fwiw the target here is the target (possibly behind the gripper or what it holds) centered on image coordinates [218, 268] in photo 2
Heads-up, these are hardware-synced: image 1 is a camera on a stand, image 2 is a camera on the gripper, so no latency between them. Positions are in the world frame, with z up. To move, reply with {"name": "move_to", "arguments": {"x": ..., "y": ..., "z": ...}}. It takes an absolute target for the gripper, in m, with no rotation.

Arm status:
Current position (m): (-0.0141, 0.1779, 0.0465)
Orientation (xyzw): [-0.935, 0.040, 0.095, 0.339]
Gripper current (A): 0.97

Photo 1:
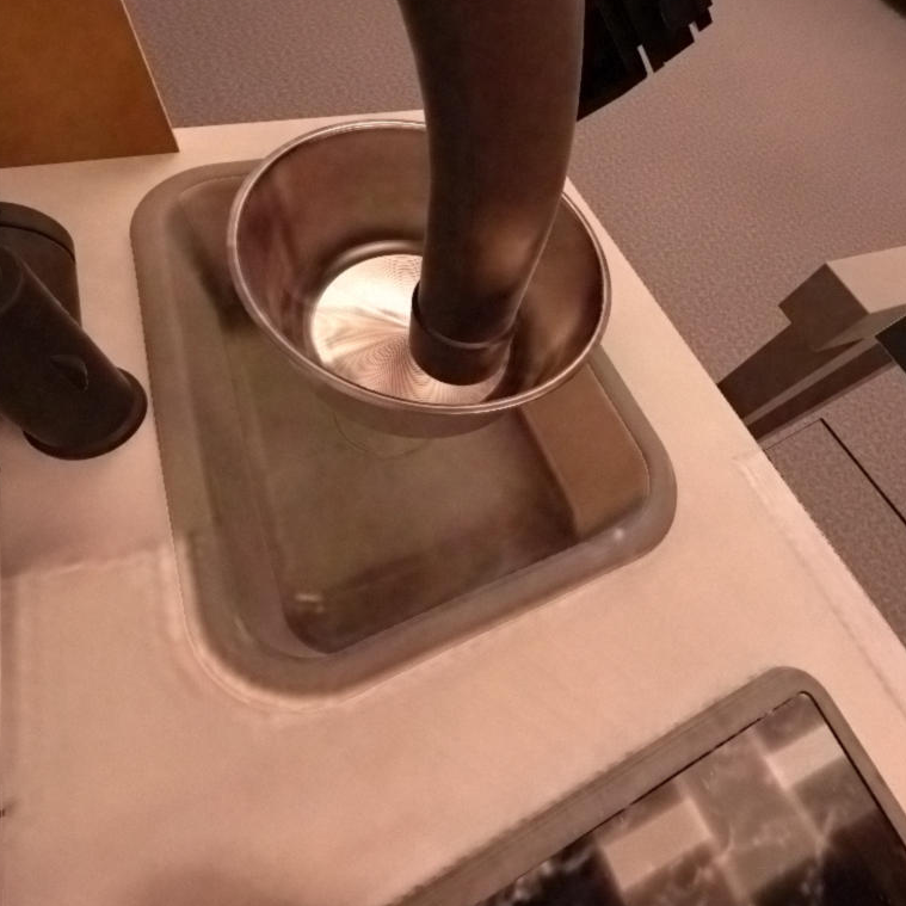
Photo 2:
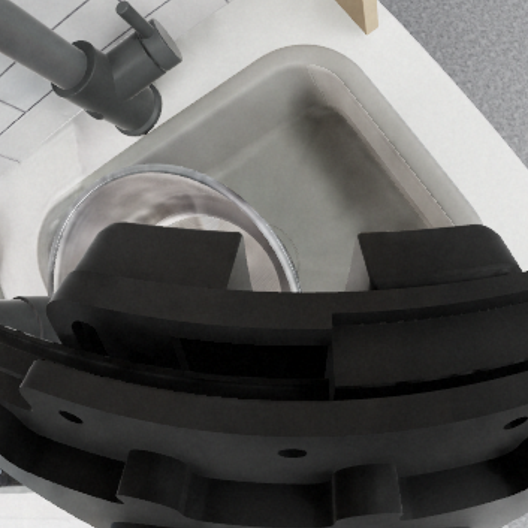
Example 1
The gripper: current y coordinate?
0.1779
